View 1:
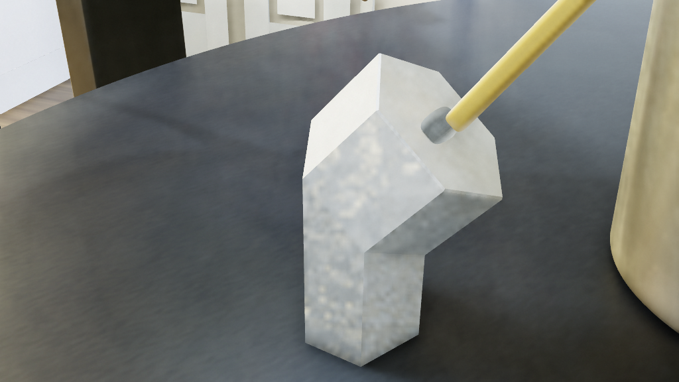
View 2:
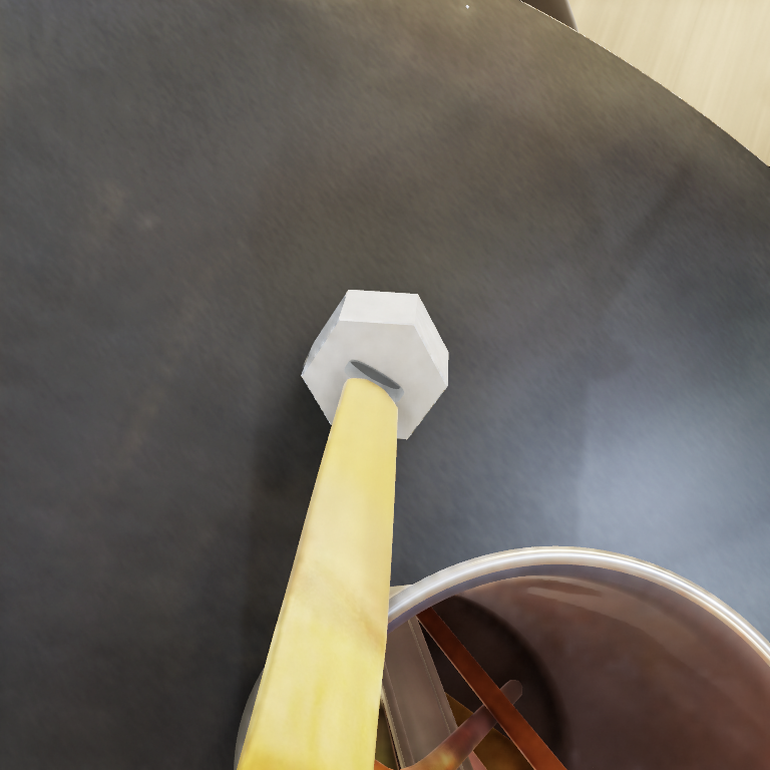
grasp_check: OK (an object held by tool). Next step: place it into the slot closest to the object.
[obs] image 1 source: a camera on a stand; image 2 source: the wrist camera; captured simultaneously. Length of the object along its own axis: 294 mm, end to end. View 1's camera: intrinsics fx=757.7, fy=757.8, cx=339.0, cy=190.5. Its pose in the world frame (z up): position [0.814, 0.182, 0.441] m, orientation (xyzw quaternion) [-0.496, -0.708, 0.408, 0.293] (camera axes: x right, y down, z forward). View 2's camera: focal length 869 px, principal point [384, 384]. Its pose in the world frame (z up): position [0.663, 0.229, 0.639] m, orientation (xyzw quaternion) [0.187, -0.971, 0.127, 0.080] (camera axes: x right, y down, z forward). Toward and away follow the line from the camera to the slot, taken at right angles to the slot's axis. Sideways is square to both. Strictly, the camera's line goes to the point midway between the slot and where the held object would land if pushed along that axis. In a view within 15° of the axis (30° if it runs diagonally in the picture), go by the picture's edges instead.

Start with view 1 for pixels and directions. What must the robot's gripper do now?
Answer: Swing the object's tail end 3.0° down in the image, pivoting on its leading end. Shift the object 1.7 mm up in the image. Then slide it straight in.
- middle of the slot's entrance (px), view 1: [441, 125]
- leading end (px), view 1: [458, 119]
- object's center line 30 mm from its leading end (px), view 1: [543, 39]
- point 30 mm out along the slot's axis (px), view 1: [529, 50]
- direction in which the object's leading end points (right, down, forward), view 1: [-0.58, 0.57, 0.58]
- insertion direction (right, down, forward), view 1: [-0.62, 0.54, 0.56]
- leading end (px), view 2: [371, 391]
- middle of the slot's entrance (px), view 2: [374, 381]
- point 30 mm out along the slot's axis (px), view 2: [366, 422]
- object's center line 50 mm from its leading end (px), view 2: [357, 458]
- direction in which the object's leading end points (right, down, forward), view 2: [0.06, -0.37, 0.93]
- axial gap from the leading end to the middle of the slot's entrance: 4.2 mm
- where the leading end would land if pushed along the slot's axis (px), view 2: [372, 386]
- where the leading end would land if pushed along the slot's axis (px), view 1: [446, 129]
